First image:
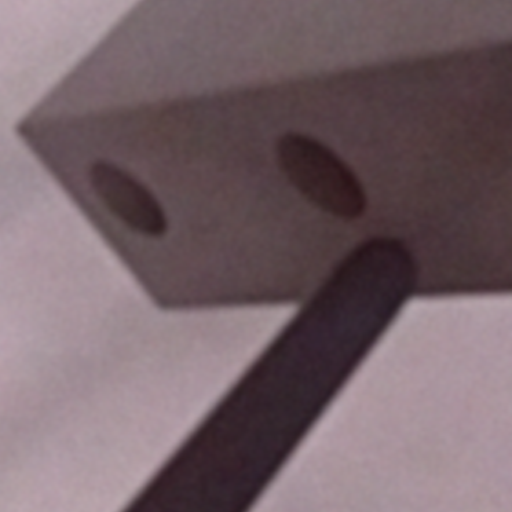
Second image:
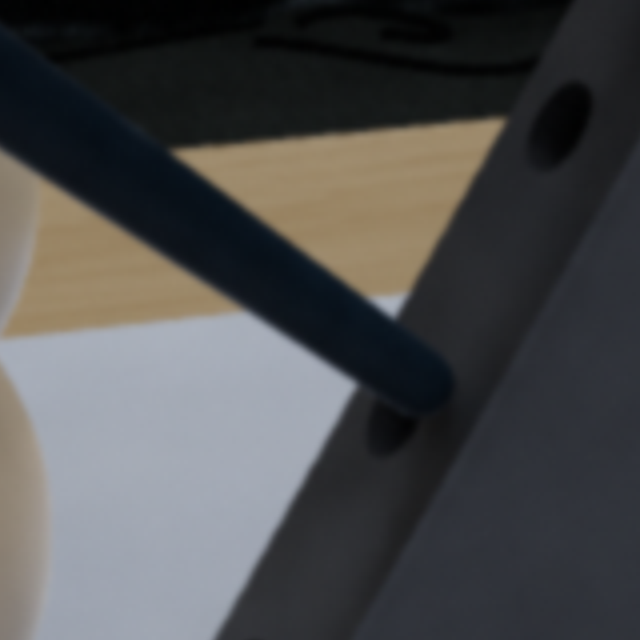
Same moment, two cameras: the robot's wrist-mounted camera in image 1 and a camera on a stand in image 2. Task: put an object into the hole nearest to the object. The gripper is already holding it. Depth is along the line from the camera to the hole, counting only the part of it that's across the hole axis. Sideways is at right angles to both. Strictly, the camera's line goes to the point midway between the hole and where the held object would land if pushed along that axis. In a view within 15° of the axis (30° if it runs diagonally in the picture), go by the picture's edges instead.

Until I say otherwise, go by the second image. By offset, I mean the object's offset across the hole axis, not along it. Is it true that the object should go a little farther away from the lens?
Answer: Yes

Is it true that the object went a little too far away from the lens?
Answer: No

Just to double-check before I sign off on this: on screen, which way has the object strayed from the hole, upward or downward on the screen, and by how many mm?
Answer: Upward, 2 mm

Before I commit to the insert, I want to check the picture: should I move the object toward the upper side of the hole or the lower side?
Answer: Move it toward the lower side in the picture.

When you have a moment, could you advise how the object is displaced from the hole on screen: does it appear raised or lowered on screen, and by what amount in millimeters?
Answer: Raised, 2 mm

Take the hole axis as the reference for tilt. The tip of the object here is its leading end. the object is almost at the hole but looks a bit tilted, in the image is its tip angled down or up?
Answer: its tip is angled down.

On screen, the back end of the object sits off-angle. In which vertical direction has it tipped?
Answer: Up
